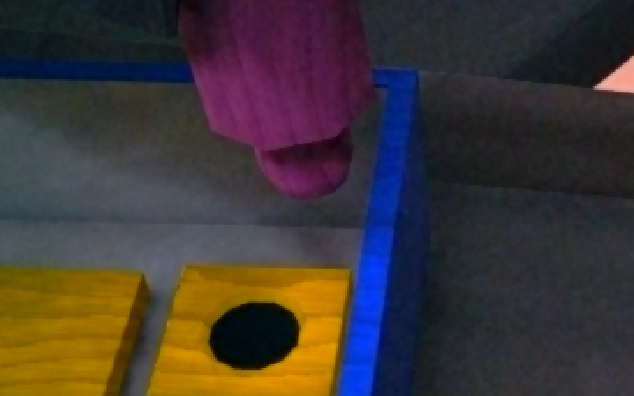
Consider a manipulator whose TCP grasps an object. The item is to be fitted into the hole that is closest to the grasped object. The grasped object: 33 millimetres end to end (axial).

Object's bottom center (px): [312, 177]
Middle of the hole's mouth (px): [253, 329]
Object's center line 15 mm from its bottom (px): [283, 64]
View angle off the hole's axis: 42°
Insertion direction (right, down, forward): [-0.01, 0.64, 0.77]
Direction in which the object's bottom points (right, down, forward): [0.06, 0.66, 0.75]
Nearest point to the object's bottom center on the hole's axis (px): [216, 184]

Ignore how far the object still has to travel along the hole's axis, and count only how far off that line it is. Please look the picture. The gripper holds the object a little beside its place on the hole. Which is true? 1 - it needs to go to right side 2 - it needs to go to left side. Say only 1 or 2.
2

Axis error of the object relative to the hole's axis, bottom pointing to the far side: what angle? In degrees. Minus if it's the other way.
-3

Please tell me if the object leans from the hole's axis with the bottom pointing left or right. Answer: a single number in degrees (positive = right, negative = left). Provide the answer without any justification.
+3

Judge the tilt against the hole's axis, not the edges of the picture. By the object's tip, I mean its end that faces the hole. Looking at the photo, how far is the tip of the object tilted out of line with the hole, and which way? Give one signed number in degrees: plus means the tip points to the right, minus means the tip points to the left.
3°
